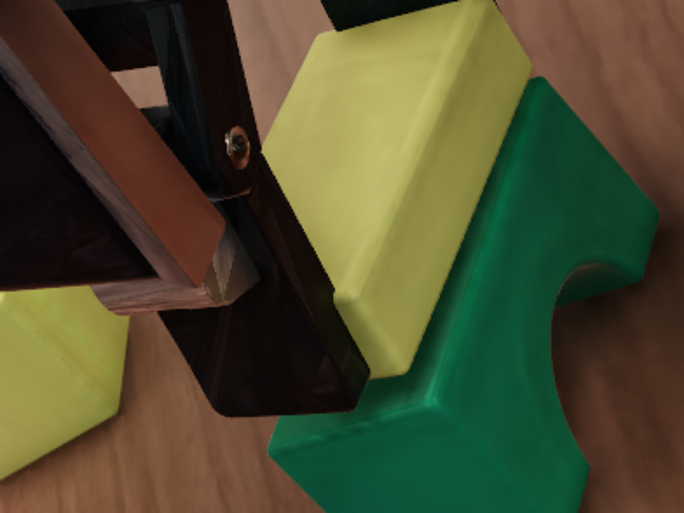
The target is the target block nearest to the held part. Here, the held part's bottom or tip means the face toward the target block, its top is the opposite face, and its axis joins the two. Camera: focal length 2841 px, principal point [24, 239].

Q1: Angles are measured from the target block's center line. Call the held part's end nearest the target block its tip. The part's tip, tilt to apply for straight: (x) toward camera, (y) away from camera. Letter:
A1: x
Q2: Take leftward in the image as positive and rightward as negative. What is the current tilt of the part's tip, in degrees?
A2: 8°
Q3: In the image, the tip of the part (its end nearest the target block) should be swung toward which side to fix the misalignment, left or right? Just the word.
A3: right
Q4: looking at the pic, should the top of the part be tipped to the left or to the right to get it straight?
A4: left
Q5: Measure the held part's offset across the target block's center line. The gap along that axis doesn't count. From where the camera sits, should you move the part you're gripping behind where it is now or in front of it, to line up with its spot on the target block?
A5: In front
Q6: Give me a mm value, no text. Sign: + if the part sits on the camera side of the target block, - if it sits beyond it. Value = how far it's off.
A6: -2
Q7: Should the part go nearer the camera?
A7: Yes
